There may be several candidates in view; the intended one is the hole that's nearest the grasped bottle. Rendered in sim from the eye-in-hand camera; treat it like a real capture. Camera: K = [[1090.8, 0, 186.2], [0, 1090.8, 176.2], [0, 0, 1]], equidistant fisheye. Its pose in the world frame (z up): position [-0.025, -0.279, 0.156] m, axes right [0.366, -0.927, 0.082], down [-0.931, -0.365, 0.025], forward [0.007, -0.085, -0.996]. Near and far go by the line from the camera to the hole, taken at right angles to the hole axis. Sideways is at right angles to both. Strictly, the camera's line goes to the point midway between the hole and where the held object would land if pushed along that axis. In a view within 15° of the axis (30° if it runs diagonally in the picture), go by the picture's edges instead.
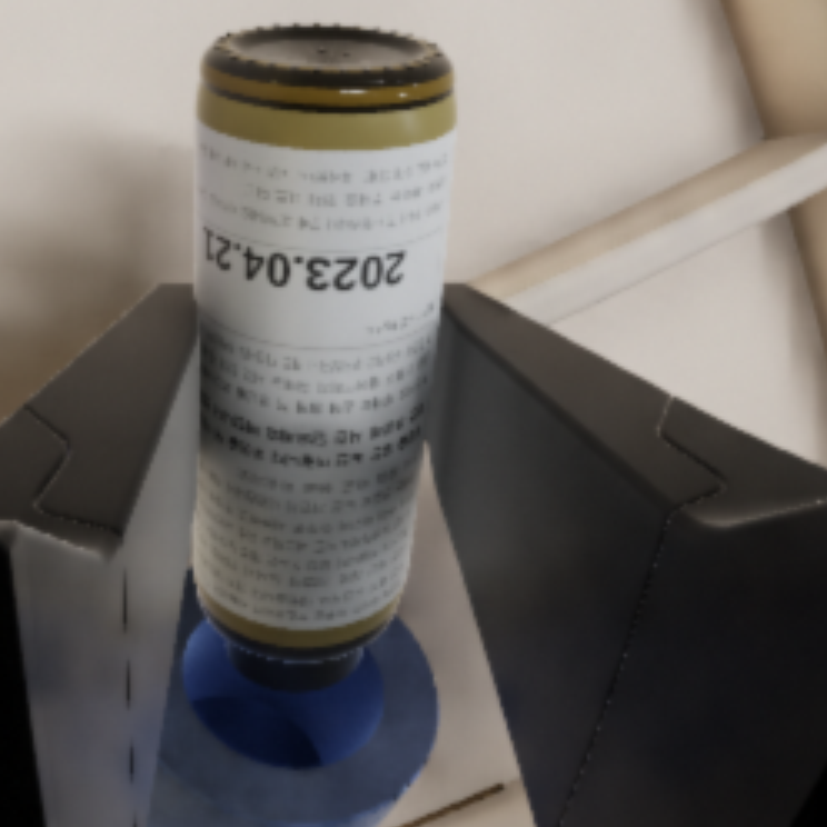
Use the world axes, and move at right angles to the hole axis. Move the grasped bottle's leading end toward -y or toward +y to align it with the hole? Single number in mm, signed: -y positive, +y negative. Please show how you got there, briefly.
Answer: Move to the right ≈ 0.9 mm, along [-0.03, -0.94, 0.35]
Move further from the camera ≈ -2.5 mm, along [0.52, -0.32, -0.79]
y: 0.9 × -0.94 + -2.5 × -0.32 = 0.0 mm
Final answer: 0.0

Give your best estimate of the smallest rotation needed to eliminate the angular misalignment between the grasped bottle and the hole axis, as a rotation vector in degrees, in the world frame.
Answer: [8, -11, -10]

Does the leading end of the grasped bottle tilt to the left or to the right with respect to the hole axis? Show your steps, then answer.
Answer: Leading end at (294, 644)
50 mm back along its center line: (318, 251)
If it were straight, that would be at (445, 318)
The difference has a component of 147.2 px to the left
At about 10.89 px/mm, that's 147.2 / 10.89 = 13.5 mm
Its back end leans asin(13.5 / 50) = 16° that way, so its leading end points to the right
Final answer: Right

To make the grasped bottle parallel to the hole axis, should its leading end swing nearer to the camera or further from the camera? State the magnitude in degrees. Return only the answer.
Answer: Further, 6°

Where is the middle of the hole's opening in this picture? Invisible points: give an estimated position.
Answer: (285, 679)

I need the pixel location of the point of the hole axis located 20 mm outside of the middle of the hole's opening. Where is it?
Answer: (336, 578)

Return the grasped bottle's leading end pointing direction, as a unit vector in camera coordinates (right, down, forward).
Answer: [0.00, 0.95, 0.32]

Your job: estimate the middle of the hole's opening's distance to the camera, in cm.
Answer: 13.2 cm

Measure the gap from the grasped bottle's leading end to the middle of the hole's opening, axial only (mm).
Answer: 3.6 mm

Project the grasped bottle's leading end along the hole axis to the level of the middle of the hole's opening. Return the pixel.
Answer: (285, 661)

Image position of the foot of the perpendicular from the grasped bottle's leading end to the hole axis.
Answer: (293, 662)
